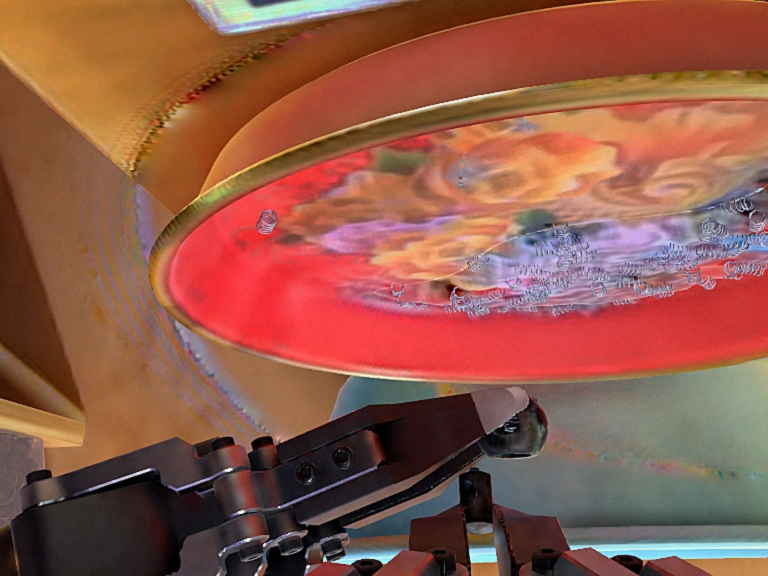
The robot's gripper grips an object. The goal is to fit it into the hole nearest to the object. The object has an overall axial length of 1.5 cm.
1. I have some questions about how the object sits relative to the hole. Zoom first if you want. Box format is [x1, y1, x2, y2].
[390, 396, 570, 576]
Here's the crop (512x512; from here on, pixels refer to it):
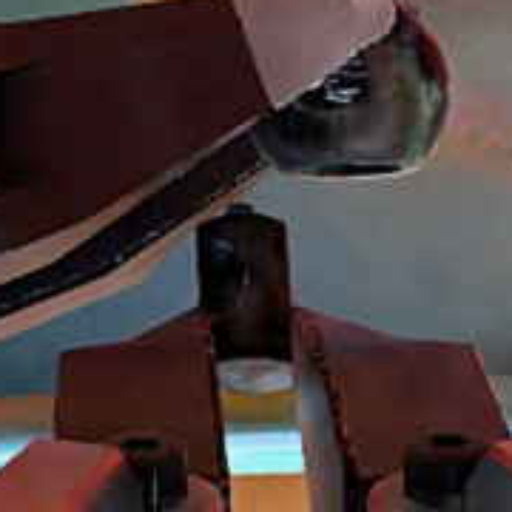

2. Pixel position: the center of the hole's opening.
(349, 170)

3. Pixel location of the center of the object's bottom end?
(239, 207)

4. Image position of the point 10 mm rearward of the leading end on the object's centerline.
(245, 316)

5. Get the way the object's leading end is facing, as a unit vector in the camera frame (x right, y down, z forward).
[0.00, -0.84, 0.55]

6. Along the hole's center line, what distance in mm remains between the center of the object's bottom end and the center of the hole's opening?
2.0 mm

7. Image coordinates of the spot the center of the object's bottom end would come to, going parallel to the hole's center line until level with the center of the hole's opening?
(238, 185)

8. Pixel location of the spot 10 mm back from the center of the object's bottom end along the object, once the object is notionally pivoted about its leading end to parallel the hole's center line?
(245, 322)

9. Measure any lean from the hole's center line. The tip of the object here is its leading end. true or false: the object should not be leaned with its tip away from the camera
true

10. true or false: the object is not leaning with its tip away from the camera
false

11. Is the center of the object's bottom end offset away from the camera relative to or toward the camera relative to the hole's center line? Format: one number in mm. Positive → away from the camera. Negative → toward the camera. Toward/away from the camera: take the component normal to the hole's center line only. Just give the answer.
8.4
